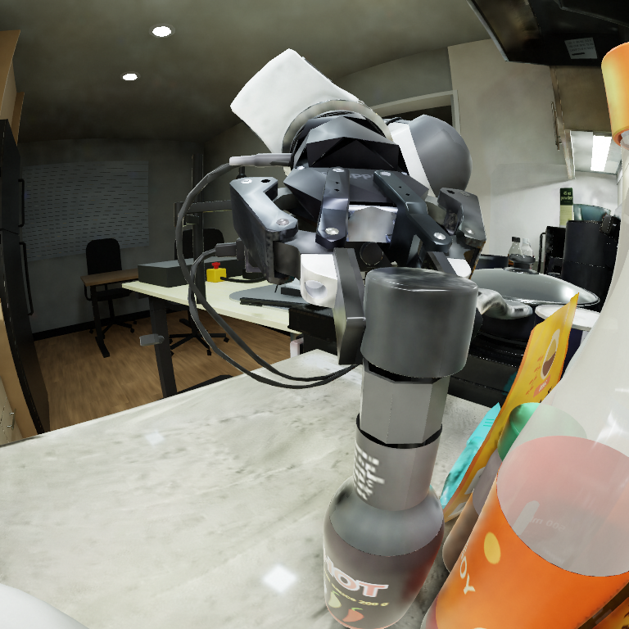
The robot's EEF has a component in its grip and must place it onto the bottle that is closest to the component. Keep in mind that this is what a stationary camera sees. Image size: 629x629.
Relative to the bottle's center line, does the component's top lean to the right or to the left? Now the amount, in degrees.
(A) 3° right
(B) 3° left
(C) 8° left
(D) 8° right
A
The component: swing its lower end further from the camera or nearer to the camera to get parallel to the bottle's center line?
nearer
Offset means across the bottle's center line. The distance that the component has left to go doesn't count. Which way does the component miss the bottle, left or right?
right
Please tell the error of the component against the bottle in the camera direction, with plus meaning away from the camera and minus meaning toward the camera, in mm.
+1.6 mm
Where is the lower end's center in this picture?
(412, 353)
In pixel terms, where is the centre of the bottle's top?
(405, 364)
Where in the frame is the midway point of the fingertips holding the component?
(412, 345)
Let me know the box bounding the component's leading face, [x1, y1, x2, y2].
[360, 333, 465, 379]
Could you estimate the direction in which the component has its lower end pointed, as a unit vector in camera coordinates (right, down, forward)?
[-0.03, 0.95, 0.31]
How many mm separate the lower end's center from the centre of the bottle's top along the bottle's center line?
3.4 mm
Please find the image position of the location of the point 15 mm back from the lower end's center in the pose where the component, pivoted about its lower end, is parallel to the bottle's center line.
(417, 306)
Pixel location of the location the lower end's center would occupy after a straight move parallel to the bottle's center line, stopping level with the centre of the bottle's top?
(411, 363)
